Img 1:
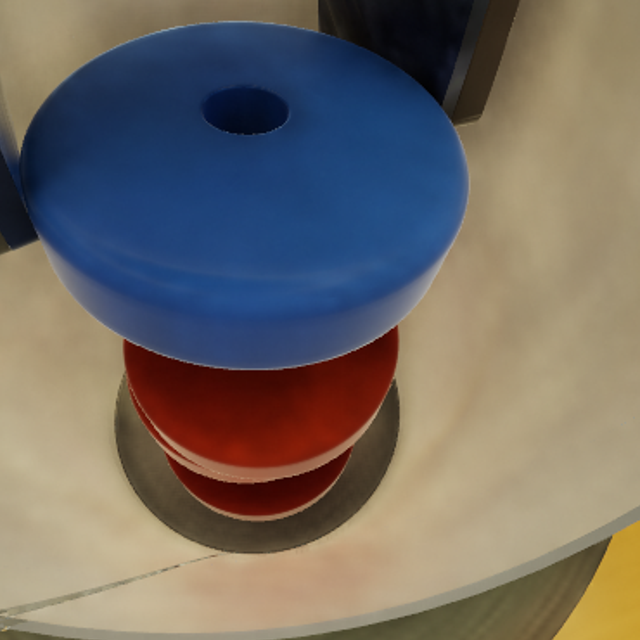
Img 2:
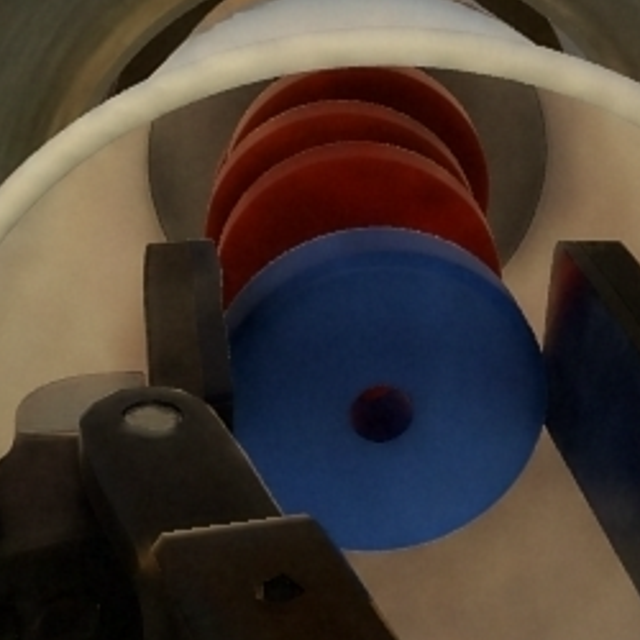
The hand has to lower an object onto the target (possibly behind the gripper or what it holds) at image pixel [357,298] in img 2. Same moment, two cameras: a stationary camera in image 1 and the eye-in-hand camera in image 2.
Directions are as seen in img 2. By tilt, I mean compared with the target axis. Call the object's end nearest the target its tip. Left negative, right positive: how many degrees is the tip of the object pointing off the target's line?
-5.9°
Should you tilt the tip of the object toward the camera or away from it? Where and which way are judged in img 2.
away
